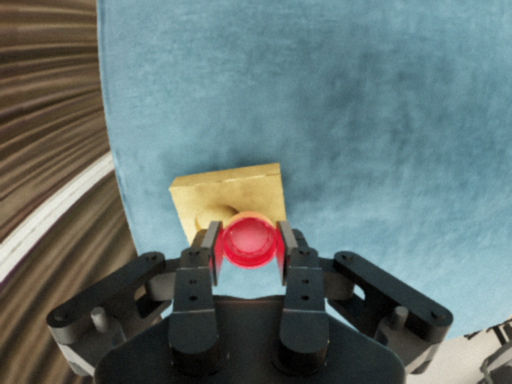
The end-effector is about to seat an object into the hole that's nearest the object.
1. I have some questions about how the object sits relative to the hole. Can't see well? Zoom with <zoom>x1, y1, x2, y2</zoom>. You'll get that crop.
<zoom>150, 120, 340, 310</zoom>
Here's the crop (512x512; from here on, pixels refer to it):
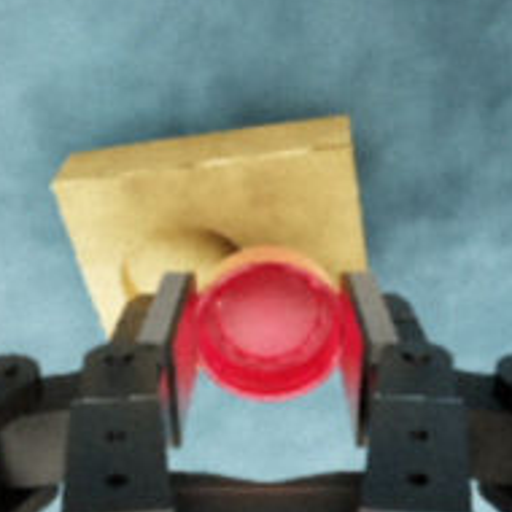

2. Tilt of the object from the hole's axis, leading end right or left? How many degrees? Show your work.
Leading end at (267, 311)
10 mm back along its center line: (268, 331)
If it were straight, that would be at (265, 340)
The difference has a component of 1.5 px right
At about 4.73 px/mm, that's 1.5 / 4.73 = 0.3 mm
Its back end leans asin(0.3 / 10) = 2° that way, so its leading end points left
Answer: Left, 2°

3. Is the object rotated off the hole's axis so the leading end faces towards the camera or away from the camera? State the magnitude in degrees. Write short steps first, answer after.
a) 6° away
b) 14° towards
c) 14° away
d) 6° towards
If it were straight, the object would be seen about 39° from end-on
It's seen about 25° from end-on
Its back end leans 39 - 25 = 14° towards the camera, so its leading end points away from the camera
Answer: c

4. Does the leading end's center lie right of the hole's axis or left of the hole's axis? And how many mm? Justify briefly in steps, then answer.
Leading end at (267, 311), hole at (188, 284)
Gap along the axis ≈ 19.1 mm
Pushed straight in, it lands at (272, 262)
Its miss has a component of 78.9 px right
Scale that way ≈ 4.01 px/mm
Offset = 78.9 / 4.01 = 19.7 mm
Answer: Right, 19.7 mm

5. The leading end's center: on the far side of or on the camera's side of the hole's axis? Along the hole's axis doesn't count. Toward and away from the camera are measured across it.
Camera's side

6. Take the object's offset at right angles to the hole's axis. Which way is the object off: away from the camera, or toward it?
toward

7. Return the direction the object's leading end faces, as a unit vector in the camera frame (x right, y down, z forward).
[-0.04, -0.27, 0.96]

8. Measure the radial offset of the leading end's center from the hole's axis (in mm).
22.7 mm
